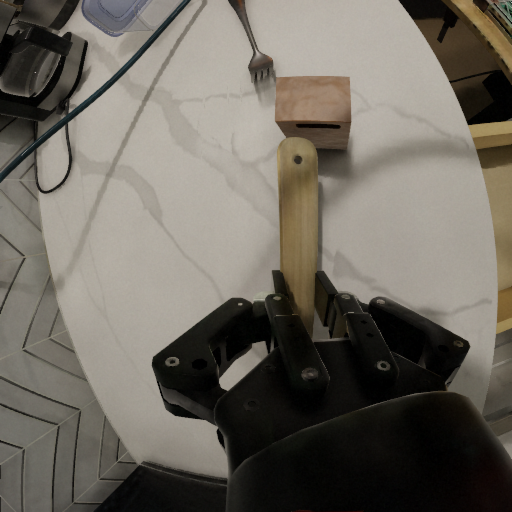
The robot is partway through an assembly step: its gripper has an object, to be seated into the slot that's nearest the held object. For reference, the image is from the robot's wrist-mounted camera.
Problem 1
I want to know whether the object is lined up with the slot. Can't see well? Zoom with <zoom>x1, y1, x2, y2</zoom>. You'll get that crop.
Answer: <zoom>240, 100, 410, 270</zoom>
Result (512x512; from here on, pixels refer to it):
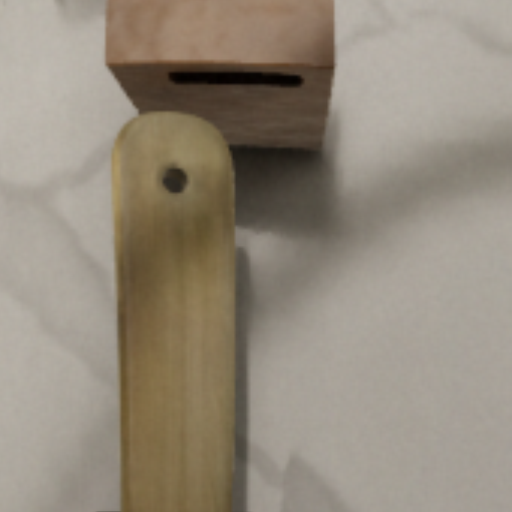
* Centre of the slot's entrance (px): [235, 78]
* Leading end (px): [170, 114]
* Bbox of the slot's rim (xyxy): [167, 71, 303, 86]
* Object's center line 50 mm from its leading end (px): [174, 322]
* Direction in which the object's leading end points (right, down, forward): [0.01, -1.00, -0.05]
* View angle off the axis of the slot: 69.7°
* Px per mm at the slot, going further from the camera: 1.5
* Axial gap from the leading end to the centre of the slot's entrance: 6.4 mm
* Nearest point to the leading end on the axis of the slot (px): [234, 104]
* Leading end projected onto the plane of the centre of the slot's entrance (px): [171, 89]
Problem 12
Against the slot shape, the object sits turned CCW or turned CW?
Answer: CW
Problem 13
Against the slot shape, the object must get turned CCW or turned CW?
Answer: CCW
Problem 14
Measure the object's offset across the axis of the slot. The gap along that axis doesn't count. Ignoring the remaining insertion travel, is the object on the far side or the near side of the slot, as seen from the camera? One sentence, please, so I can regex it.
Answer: It is on the far side.
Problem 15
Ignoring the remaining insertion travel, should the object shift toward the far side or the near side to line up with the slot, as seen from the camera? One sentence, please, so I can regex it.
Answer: It should shift toward the near side.
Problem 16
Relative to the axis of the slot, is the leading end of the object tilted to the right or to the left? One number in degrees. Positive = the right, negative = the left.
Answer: -3.7
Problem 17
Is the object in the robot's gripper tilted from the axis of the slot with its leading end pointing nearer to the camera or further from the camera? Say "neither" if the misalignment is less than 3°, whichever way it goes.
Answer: Further
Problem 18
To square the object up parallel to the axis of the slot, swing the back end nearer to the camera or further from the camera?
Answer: Further
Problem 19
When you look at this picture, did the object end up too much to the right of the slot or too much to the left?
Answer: left
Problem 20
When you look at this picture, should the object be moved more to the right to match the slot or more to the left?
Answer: right
